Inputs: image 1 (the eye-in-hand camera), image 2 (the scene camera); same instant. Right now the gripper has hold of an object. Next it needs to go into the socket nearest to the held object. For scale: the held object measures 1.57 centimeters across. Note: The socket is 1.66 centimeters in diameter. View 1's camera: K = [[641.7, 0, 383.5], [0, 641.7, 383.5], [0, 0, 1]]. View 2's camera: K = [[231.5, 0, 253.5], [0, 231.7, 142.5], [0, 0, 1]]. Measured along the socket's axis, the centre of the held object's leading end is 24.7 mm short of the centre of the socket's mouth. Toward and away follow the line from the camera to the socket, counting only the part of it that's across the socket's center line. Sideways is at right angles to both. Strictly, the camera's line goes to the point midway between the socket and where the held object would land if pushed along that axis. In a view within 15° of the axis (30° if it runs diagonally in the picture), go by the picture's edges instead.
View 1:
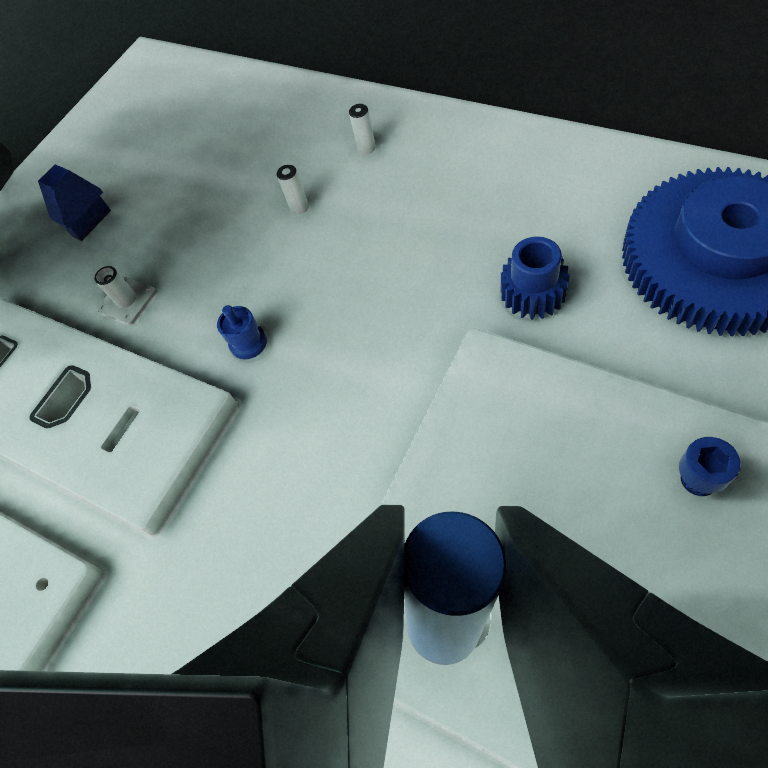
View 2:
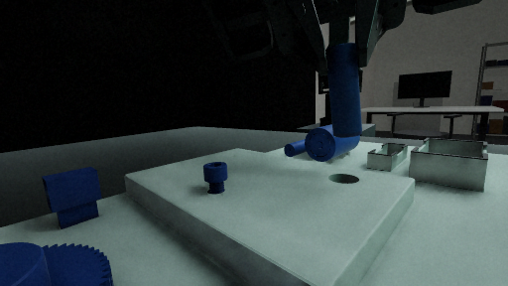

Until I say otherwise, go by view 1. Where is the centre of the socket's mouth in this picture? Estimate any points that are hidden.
(457, 616)

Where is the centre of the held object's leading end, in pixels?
(443, 625)

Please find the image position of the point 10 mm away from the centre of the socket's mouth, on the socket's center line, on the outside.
(454, 610)

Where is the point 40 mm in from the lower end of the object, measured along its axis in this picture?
(451, 576)

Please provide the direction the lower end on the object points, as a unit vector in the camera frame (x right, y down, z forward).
[0.05, 0.52, 0.85]

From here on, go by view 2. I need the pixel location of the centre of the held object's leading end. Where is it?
(347, 134)

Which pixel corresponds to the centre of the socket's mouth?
(343, 178)

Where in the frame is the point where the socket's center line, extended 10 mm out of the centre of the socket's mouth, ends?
(343, 161)

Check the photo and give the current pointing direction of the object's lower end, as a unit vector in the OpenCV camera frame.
[0.16, 0.97, 0.20]

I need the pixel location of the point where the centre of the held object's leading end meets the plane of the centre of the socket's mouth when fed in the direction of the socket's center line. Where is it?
(346, 175)

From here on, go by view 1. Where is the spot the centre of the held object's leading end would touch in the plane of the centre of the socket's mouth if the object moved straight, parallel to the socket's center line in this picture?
(450, 639)

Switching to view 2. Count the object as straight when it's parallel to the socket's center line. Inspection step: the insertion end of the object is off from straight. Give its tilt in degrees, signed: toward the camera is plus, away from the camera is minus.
-3°

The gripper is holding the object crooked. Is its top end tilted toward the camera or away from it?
toward

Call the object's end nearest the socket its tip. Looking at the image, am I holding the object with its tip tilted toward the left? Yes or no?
No

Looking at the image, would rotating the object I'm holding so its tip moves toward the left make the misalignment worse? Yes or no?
No

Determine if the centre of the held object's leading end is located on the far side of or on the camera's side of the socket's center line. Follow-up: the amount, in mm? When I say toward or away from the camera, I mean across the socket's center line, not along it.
far side, 6 mm

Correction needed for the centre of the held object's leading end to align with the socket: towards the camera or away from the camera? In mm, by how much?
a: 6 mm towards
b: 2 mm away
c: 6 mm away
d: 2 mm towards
a

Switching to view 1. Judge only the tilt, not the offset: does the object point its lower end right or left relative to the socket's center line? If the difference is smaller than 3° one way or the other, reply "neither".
left

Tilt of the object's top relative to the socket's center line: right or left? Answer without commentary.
right

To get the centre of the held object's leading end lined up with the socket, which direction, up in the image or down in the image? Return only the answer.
up

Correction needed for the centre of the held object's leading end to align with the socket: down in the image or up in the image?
up
